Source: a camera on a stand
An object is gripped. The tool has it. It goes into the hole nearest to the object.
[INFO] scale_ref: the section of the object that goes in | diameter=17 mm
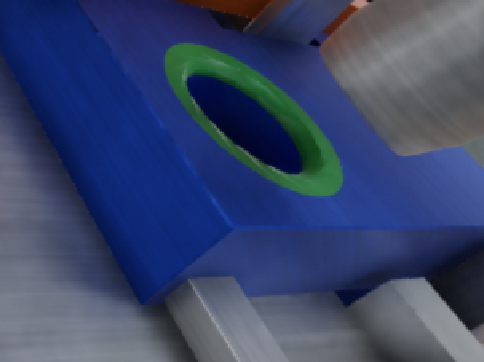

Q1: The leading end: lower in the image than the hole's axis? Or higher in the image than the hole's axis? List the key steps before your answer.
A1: Leading end at (359,100), hole at (251,113)
Gap along the axis ≈ 12.6 mm
Pushed straight in, it lands at (275,170)
Its miss has a component of 59.0 px down in the image
Scale that way ≈ 8.6 px/mm
Offset = 59.0 / 8.6 = 6.9 mm
Answer: Lower
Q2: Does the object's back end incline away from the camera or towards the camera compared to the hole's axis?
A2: Away
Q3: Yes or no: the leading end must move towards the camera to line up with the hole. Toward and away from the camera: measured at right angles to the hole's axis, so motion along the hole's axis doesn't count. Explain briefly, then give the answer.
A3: Leading end at (359,100), hole at (251,113)
Gap along the axis ≈ 12.6 mm
Pushed straight in, it lands at (275,170)
Its miss has a component of 27.4 px towards the camera
Scale that way ≈ 3.27 px/mm
Offset = 27.4 / 3.27 = 8.4 mm
Answer: No
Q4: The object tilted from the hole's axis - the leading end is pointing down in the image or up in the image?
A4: Up
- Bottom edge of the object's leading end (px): (404,159)
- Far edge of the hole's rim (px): (274,96)
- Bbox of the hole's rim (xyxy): [187, 61, 317, 172]
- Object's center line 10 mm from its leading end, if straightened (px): (437,34)
